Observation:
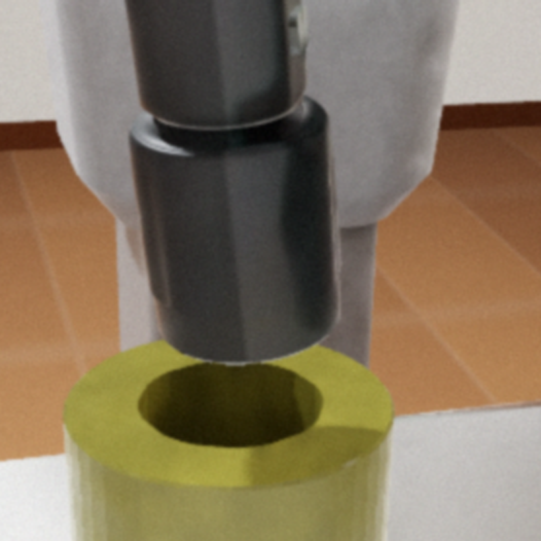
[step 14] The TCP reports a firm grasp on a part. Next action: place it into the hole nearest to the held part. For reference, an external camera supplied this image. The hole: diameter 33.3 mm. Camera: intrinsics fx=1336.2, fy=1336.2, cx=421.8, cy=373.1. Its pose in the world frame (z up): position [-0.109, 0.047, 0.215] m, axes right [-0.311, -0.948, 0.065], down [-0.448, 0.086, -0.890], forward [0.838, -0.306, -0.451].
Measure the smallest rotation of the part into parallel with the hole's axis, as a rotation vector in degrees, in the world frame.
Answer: [6, 2, 0]
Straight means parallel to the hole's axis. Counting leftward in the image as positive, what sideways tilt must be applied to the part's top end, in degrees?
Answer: -6°
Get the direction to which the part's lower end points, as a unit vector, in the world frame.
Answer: [0.04, -0.11, -0.99]
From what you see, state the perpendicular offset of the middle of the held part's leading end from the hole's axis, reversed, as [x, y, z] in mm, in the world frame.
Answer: [9.7, 1.3, 0.0]
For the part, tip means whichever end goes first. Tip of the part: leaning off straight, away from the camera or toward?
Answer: Away
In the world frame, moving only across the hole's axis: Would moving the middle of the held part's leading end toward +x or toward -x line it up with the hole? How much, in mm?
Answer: +x, 9.7 mm
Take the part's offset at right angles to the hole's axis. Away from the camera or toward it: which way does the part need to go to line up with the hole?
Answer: away
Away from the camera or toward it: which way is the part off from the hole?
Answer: toward
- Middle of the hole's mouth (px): [231, 401]
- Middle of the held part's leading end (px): [250, 320]
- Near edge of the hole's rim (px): [231, 448]
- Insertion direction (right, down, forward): [-0.07, 0.89, 0.45]
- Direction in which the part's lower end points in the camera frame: [0.03, 0.86, 0.51]
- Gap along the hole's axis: 20.5 mm
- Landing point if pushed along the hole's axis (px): [249, 426]
